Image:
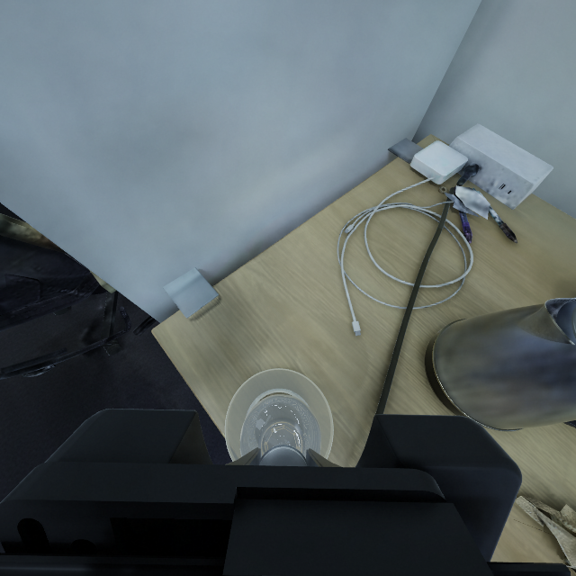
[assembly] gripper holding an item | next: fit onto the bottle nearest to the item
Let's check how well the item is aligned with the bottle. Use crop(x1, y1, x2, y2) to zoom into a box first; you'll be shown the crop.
crop(190, 400, 360, 570)
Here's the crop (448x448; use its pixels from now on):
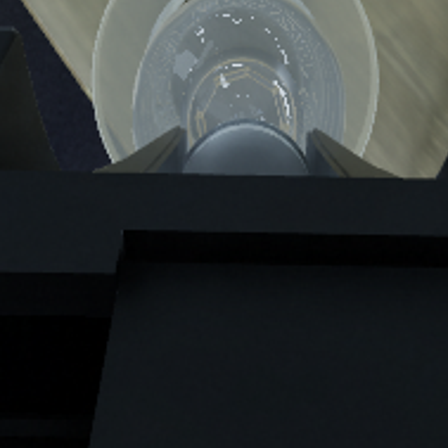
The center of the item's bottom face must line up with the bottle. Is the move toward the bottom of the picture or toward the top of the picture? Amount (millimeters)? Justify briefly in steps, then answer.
Leading end at (245,205), bottle at (242,122)
Gap along the axis ≈ 19.9 mm
Pushed straight on, it lands at (243,183)
Its miss has a component of 61.1 px toward the bottom of the picture
Scale that way ≈ 5.29 px/mm
Offset = 61.1 / 5.29 = 11.6 mm
=> 11.6 mm up
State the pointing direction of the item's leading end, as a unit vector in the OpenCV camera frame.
[-0.01, 0.49, 0.87]
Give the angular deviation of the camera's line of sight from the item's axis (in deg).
8
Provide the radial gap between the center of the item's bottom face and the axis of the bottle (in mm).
11.5
